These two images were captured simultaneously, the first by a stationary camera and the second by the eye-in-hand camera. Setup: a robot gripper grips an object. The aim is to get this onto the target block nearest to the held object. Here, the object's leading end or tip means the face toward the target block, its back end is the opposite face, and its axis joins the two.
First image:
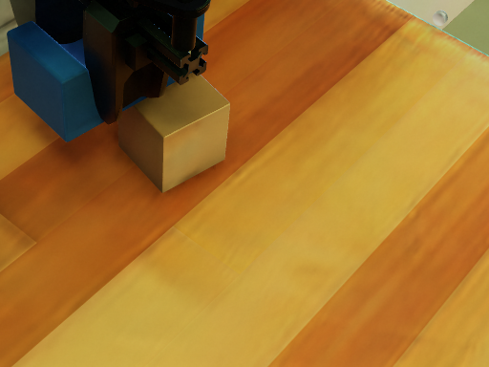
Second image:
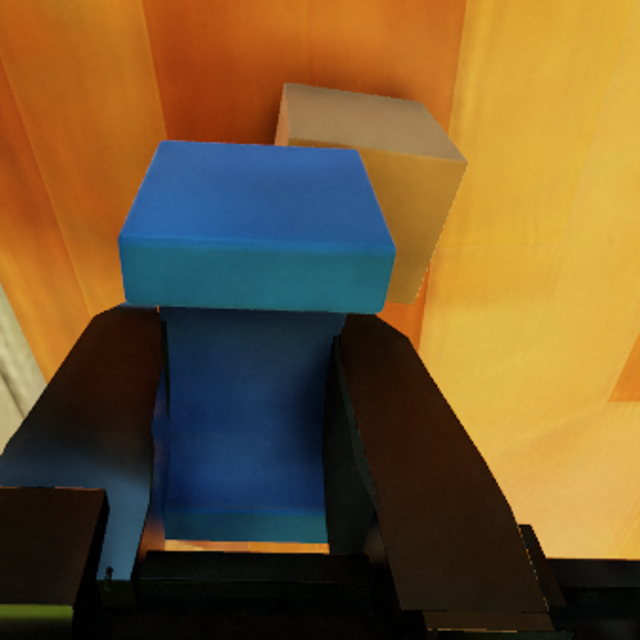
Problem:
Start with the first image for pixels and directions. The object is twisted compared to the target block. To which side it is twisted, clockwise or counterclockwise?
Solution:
Counterclockwise
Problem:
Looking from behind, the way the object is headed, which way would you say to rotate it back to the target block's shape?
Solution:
Clockwise.
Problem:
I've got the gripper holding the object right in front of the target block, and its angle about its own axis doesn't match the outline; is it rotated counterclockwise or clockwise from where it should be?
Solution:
It's rotated 5.1° counterclockwise from where it should be.
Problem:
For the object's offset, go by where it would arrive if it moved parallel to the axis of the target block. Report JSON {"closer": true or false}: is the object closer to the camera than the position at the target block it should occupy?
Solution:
{"closer": false}
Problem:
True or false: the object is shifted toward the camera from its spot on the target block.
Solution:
False
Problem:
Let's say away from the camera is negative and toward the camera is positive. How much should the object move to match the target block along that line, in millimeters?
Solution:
+4.2 mm
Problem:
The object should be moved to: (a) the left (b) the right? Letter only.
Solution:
b
